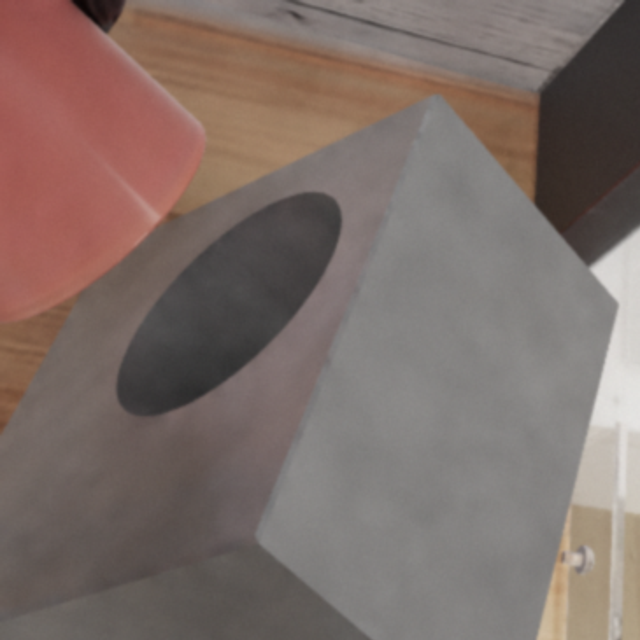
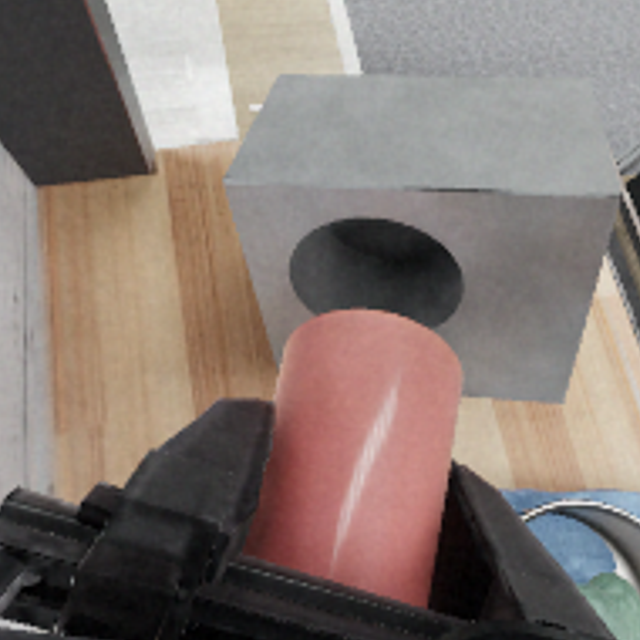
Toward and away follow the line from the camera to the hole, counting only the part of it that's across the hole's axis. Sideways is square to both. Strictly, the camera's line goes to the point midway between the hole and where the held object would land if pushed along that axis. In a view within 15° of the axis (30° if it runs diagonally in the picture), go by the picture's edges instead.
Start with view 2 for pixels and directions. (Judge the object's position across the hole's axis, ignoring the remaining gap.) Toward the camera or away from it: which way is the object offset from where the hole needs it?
Away
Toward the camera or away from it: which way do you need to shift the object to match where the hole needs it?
Toward
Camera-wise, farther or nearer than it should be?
Farther
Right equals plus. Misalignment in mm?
2.9 mm
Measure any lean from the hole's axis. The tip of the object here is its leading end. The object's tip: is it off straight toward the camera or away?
Away, by 4°.
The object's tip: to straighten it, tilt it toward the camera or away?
Toward, by 4°.
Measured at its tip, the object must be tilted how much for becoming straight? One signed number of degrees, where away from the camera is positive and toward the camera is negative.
-4°
